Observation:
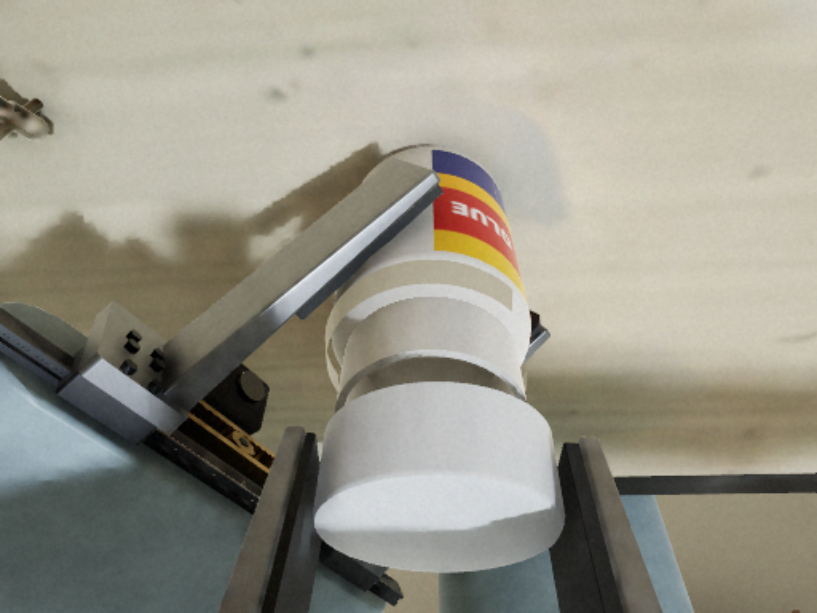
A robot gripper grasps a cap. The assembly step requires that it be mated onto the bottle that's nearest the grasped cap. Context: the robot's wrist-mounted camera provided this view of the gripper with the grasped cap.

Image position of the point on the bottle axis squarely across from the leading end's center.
(430, 444)
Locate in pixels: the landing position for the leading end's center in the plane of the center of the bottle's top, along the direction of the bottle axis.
(436, 423)
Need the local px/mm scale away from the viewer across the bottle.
2.7
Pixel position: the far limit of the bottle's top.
(431, 477)
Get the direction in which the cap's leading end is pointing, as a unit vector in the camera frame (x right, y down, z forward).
[0.03, -0.73, 0.68]
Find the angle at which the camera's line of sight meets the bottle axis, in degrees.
50
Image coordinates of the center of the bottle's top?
(430, 420)
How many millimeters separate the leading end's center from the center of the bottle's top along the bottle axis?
7 mm
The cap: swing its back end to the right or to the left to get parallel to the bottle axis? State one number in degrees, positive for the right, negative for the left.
0
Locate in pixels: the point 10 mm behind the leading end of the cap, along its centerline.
(437, 488)
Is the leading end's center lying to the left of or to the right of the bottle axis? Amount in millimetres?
1 mm right
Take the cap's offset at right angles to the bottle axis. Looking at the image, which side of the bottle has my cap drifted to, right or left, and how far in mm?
Right, 1 mm
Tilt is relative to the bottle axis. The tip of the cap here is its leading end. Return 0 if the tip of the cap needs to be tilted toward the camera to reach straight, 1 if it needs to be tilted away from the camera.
1
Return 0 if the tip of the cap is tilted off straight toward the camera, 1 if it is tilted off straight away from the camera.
0
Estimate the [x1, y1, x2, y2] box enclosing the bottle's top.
[335, 349, 529, 477]
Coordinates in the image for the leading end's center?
(437, 447)
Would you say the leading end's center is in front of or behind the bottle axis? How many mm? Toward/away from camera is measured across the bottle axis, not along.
1 mm behind
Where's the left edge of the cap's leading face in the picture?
(325, 446)
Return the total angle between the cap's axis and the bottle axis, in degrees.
8
